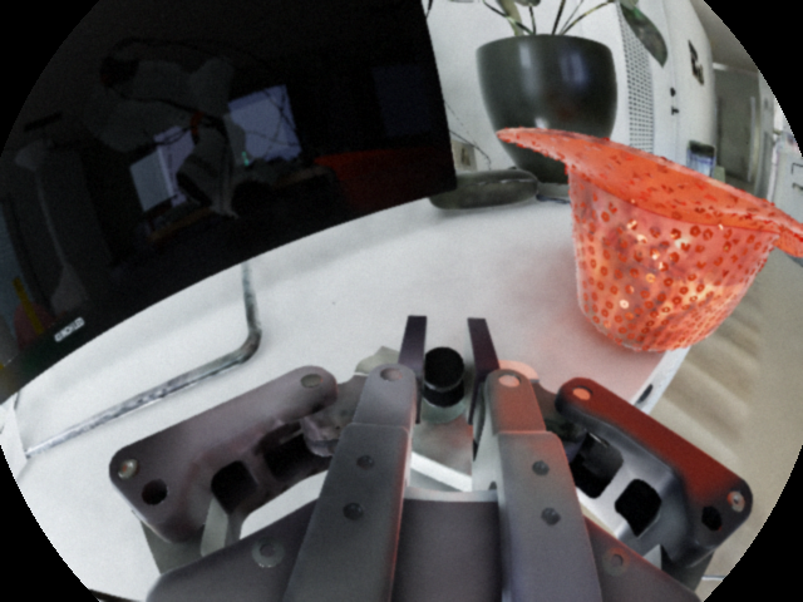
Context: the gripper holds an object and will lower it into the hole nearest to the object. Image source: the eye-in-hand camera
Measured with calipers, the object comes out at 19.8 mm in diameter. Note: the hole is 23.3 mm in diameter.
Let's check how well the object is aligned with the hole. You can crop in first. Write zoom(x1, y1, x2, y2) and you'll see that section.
zoom(370, 320, 500, 450)
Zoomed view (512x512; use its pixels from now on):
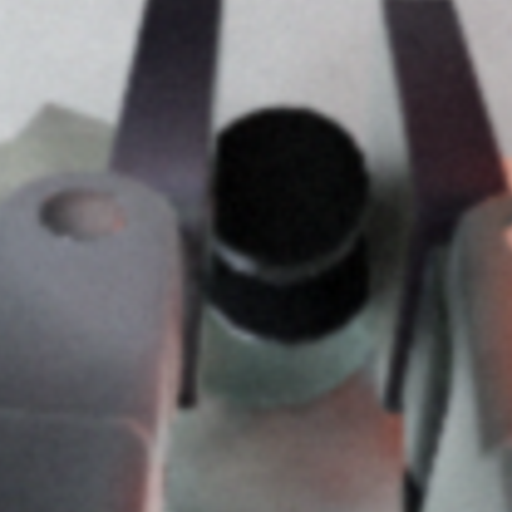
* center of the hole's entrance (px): [271, 314]
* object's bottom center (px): [288, 261]
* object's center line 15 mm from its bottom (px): [284, 209]
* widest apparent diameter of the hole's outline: 218 px
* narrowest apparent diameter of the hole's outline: 173 px
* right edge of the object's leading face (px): [380, 247]
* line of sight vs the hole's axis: 36°
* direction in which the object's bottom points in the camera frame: [0.15, 0.59, 0.79]
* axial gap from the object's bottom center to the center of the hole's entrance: 3.8 mm
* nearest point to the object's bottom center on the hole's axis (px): [268, 293]
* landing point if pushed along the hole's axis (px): [291, 282]

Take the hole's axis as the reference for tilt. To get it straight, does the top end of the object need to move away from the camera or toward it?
Away

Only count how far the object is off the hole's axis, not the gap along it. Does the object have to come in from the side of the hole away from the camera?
Yes

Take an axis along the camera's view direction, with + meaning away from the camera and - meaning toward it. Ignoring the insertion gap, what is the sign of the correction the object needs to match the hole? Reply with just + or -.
-

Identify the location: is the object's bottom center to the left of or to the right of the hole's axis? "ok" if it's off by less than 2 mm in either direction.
right
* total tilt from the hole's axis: 19°
